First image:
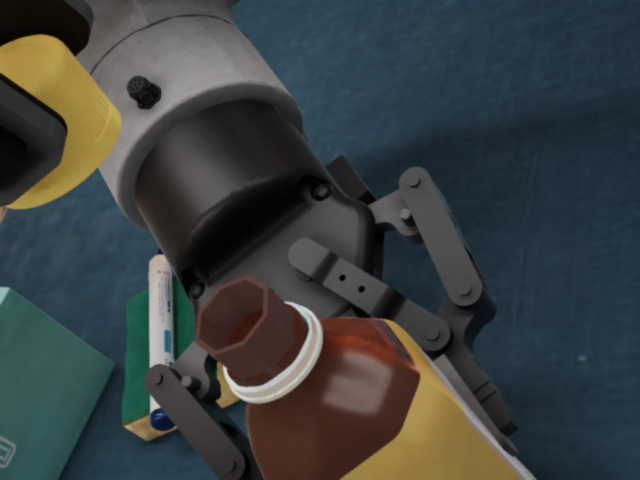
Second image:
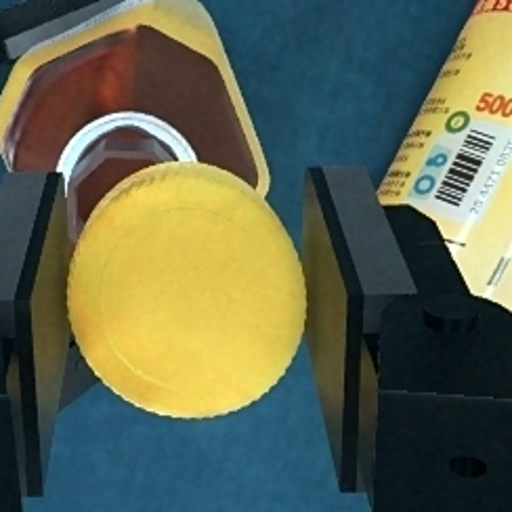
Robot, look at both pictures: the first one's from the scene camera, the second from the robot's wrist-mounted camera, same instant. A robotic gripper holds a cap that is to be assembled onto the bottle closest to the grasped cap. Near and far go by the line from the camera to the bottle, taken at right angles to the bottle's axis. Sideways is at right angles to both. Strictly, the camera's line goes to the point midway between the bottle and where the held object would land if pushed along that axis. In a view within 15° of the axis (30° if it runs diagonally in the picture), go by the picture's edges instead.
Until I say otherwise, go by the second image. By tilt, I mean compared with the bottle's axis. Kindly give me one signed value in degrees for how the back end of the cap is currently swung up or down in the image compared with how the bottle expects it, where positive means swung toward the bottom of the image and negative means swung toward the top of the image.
-7°
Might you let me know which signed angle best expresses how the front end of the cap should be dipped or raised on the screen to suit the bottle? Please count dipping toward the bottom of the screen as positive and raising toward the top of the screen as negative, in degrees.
-7°
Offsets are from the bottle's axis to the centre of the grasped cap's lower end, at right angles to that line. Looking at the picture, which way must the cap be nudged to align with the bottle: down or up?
Down
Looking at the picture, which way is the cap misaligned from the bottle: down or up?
Up
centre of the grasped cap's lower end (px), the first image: (58, 154)
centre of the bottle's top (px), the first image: (230, 314)
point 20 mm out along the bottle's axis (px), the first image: (184, 272)
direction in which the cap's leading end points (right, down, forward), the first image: [0.40, 0.61, 0.68]
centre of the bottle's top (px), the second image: (127, 212)
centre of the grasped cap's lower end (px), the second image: (187, 273)
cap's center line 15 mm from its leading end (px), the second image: (190, 292)
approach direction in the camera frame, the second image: [0.02, -0.21, 0.98]
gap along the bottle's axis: 71.6 mm
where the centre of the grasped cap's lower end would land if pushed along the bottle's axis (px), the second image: (180, 170)
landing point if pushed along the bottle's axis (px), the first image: (254, 334)
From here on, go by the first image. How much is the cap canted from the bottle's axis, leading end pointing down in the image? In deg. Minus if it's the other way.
5
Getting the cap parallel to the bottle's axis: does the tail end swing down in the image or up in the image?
down
